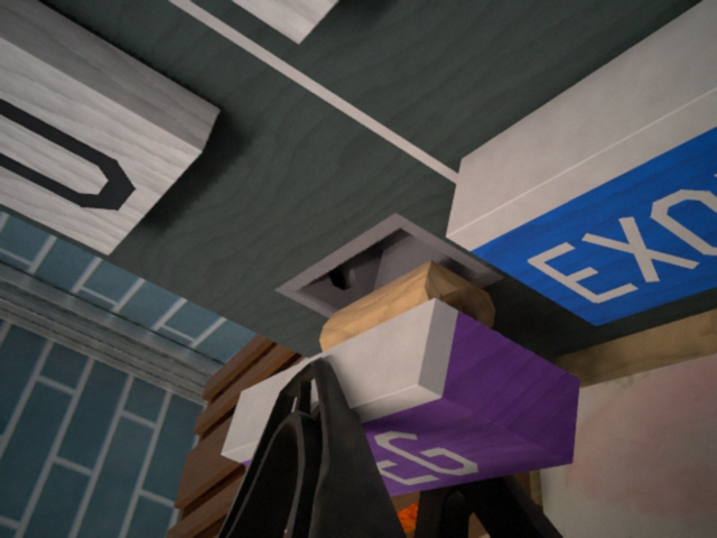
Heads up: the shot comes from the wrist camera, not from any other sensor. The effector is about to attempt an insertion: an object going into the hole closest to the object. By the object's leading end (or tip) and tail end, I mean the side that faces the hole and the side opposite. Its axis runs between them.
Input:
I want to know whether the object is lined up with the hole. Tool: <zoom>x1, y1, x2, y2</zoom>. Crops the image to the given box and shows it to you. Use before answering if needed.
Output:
<zoom>290, 188, 640, 538</zoom>
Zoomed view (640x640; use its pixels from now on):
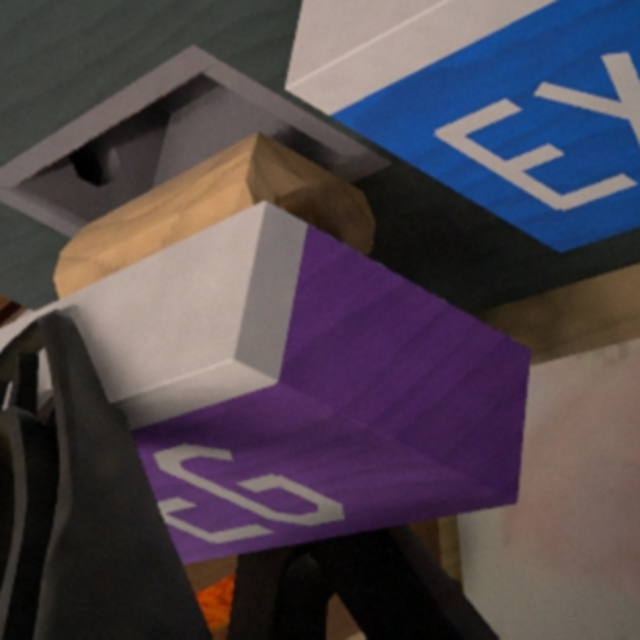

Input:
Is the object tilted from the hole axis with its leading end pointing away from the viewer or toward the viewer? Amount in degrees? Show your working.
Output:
If it were straight, the object would be seen about 62° from end-on
It's seen about 61° from end-on
Its tail end leans 62 - 61 = 1° toward the viewer, so its leading end points away from the viewer
Answer: 1° away

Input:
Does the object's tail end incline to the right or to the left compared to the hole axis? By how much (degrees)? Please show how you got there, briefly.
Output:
Leading end at (213, 210)
30 mm back along its center line: (161, 443)
If it were straight, that would be at (161, 445)
The difference has a component of 0.8 px to the left
At about 9.11 px/mm, that's 0.8 / 9.11 = 0.1 mm
Its tail end leans asin(0.1 / 30) = 0° that way
Answer: 0°

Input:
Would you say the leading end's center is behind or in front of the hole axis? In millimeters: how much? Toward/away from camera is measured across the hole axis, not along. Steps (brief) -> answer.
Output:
Leading end at (213, 210), hole at (164, 175)
Gap along the axis ≈ 2.2 mm
Pushed straight in, it lands at (217, 194)
Its miss has a component of 6.8 px away from the viewer
Scale that way ≈ 3.97 px/mm
Offset = 6.8 / 3.97 = 1.7 mm
Answer: 1.7 mm behind

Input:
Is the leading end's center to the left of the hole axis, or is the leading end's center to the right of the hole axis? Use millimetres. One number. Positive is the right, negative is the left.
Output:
+6.7

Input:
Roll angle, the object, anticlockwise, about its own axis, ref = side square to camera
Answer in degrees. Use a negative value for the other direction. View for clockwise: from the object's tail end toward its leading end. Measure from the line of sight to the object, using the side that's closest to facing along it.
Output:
-31
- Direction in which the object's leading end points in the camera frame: [0.22, -0.83, 0.51]
